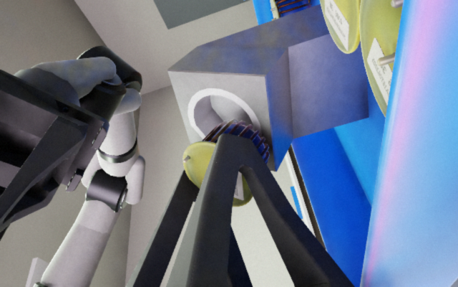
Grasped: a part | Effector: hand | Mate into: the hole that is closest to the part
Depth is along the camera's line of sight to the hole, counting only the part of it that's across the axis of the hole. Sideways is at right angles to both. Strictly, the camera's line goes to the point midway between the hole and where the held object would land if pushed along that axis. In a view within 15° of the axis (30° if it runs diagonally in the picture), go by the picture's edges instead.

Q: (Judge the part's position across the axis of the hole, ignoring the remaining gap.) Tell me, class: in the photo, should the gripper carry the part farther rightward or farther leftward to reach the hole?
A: It should carry it farther leftward.
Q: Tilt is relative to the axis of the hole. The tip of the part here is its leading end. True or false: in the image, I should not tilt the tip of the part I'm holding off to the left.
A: False
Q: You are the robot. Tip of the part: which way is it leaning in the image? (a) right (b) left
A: a
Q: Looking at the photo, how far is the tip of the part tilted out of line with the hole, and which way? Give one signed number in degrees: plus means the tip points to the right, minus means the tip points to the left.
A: 3°
